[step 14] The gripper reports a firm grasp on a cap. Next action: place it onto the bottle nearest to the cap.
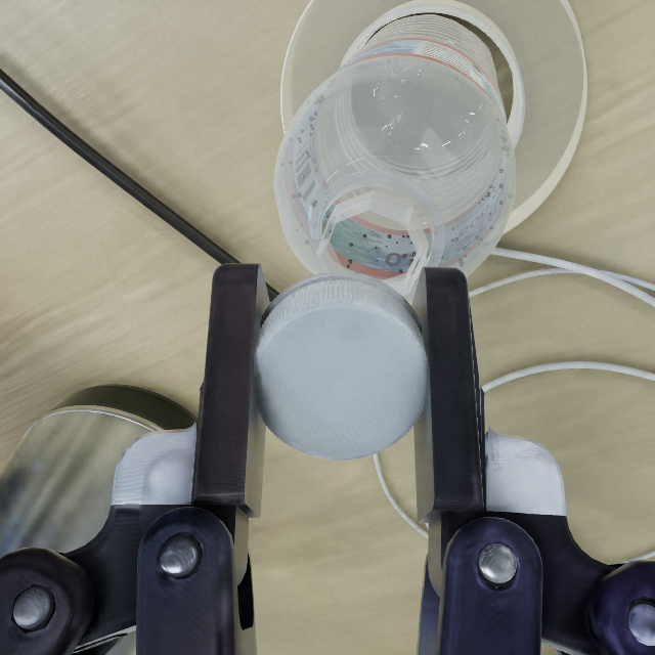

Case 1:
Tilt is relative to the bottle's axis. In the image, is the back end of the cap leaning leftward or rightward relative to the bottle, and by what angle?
Rightward, 7°
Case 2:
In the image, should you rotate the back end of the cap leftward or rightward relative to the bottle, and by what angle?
Leftward, 7°
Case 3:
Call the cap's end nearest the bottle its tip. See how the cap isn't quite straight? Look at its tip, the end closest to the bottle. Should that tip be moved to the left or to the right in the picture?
Right
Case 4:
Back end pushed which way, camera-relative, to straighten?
Away from the camera.
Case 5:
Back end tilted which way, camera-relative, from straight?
Toward the camera.
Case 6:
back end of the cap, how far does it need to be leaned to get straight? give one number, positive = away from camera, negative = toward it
+11°
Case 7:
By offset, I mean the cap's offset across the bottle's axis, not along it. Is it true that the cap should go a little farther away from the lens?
No
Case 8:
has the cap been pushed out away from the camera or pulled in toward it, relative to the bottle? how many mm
pushed out away from the camera, 2.4 mm
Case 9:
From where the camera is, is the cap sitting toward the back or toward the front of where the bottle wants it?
back
